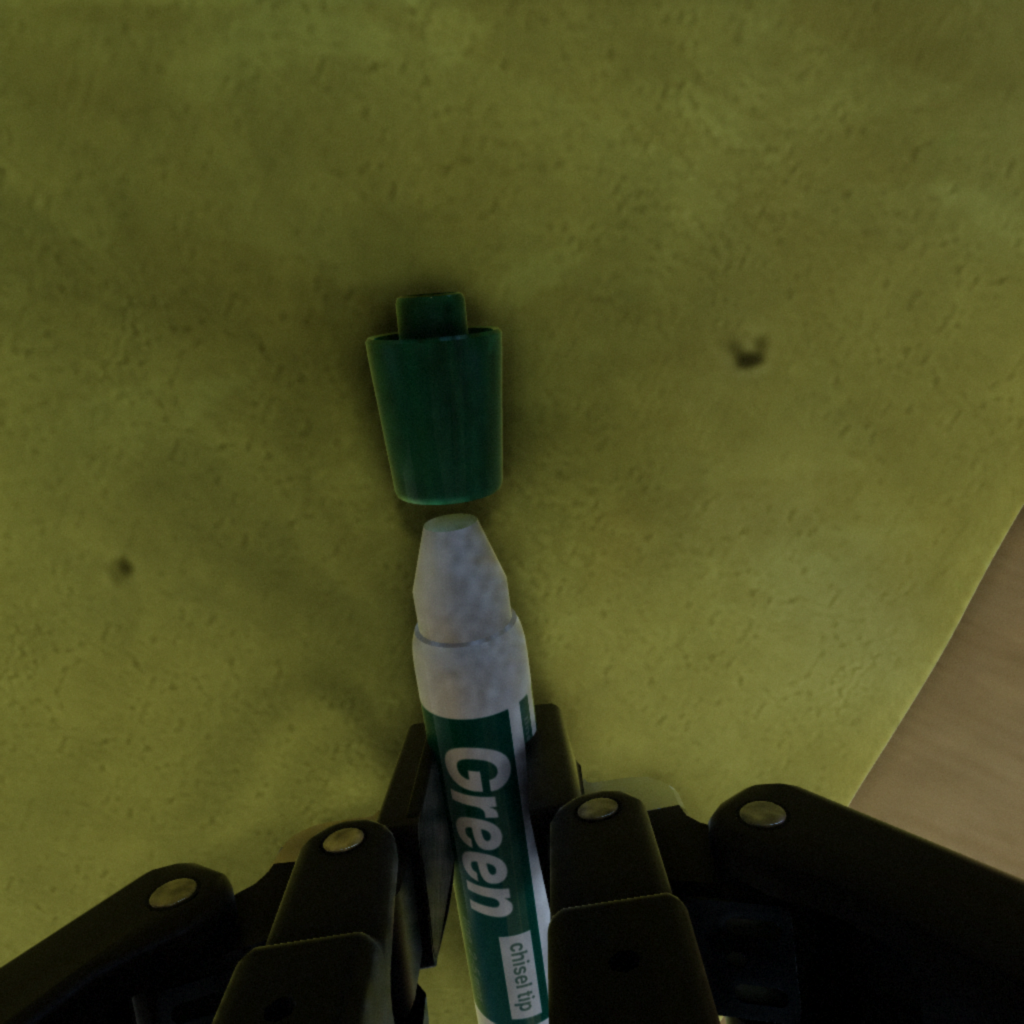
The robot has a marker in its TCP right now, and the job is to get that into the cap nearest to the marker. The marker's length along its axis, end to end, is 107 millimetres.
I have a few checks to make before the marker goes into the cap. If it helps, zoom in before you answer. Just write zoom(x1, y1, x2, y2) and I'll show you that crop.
zoom(300, 390, 700, 790)
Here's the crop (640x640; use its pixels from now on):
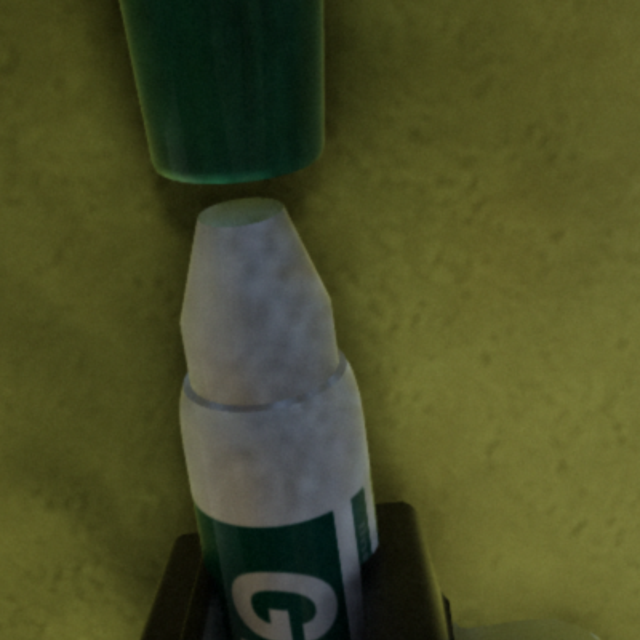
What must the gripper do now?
Tilt the marker's rear end 3° left, pivoting on its leading end. Move the marker 3.0 mm farther from the camera. Then slide it straight in.
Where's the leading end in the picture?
(240, 211)
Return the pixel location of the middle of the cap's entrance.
(239, 158)
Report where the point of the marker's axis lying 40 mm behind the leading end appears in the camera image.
(296, 578)
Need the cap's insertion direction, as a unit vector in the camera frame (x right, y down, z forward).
[-0.07, -0.95, -0.31]
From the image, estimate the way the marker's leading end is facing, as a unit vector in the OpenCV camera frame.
[-0.12, -0.94, -0.31]
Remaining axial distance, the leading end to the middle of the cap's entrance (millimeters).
4.2 mm
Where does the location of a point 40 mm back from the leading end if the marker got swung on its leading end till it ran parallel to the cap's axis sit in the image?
(278, 580)
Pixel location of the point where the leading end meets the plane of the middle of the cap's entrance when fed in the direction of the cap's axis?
(235, 167)
